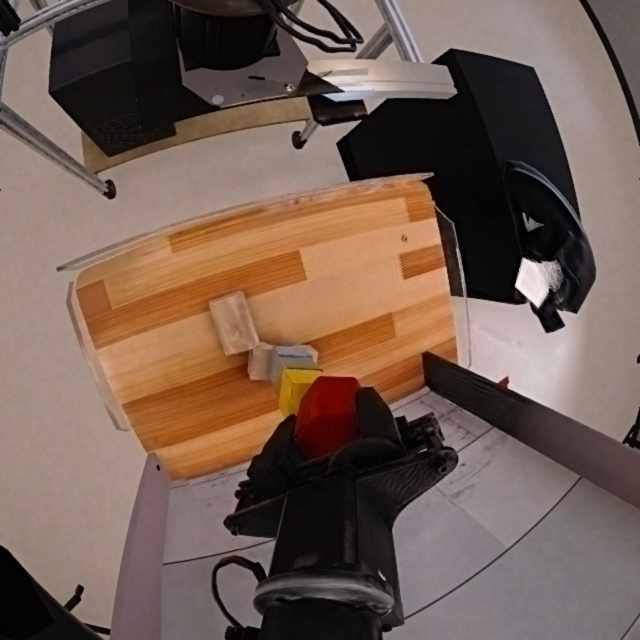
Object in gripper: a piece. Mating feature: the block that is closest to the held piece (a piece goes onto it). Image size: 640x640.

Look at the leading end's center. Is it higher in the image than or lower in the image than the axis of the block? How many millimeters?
higher, 5.6 mm
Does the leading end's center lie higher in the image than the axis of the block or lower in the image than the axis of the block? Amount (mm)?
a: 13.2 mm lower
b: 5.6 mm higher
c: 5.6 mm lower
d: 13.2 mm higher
b
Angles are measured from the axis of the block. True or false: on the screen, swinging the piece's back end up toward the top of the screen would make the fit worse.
False
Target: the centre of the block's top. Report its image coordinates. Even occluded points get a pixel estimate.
(310, 404)
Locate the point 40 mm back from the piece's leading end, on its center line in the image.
(334, 443)
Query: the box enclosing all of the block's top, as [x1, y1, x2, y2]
[286, 382, 334, 424]
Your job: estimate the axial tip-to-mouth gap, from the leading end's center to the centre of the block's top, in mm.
14.0 mm
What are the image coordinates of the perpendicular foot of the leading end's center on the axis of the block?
(317, 413)
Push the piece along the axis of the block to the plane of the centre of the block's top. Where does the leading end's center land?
(328, 394)
